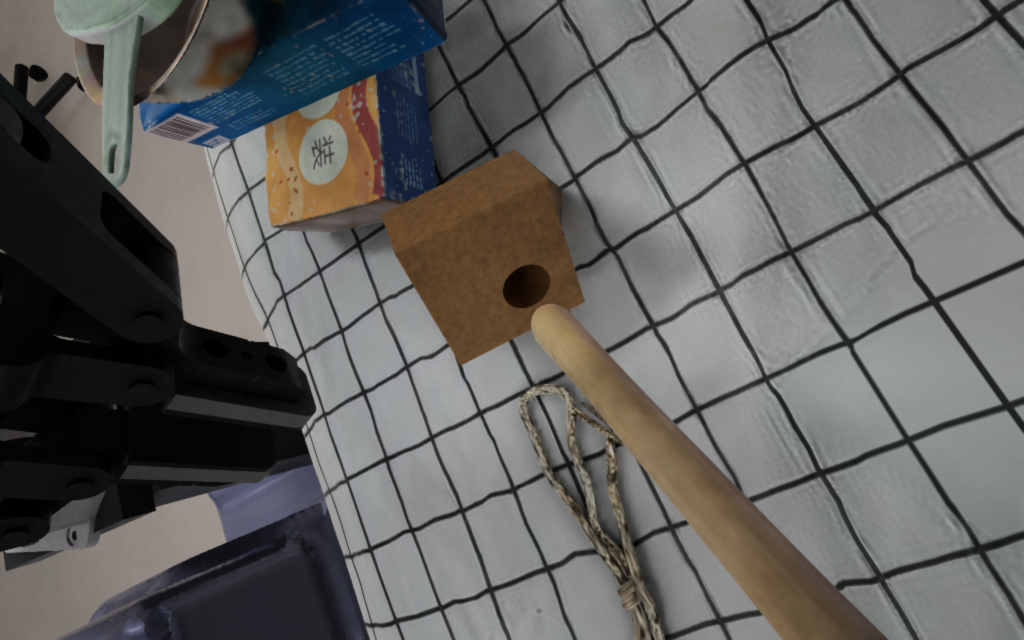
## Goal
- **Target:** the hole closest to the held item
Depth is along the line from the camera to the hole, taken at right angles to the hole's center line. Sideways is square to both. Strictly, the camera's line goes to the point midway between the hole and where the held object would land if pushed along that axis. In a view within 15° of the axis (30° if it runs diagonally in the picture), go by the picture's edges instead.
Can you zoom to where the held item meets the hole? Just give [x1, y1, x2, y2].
[450, 190, 700, 440]
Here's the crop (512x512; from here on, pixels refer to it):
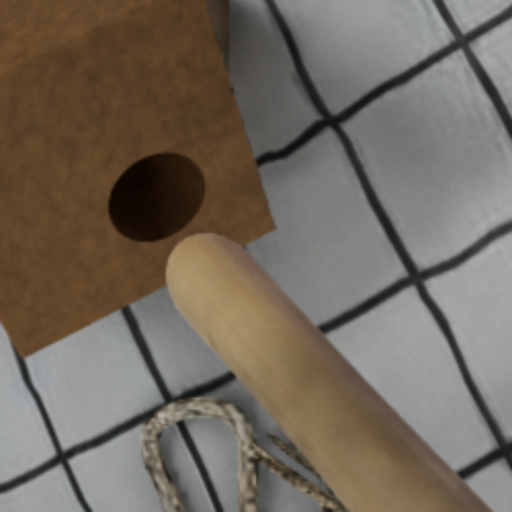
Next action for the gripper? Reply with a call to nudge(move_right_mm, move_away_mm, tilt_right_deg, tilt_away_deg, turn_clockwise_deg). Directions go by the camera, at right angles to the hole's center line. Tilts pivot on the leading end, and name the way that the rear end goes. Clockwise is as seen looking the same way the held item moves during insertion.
nudge(1.0, 5.7, -5, 1, 0)
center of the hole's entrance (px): x=157, y=198
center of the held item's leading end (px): x=194, y=260
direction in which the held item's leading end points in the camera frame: [-0.39, -0.50, 0.77]
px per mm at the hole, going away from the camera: 3.5
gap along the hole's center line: 30.1 mm
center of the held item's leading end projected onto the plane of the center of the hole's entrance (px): x=142, y=184
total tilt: 5°
